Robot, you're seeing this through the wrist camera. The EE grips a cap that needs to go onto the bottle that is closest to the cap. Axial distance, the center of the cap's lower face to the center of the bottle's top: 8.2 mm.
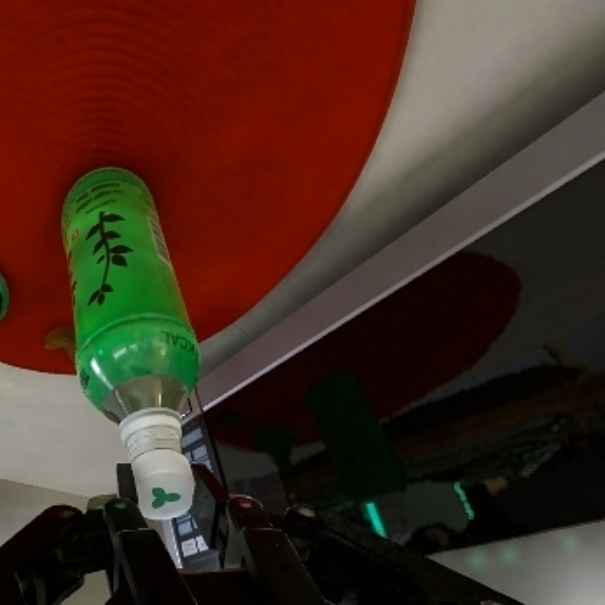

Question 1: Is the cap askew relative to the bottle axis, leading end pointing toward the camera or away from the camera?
away

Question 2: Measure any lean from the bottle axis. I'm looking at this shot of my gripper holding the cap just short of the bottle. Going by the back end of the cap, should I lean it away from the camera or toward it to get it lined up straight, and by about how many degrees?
Away from the camera, 27°
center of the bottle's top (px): (156, 460)
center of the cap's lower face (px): (159, 474)
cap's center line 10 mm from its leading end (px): (161, 488)
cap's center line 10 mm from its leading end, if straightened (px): (162, 493)
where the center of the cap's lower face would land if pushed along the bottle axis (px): (155, 458)
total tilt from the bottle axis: 27 deg
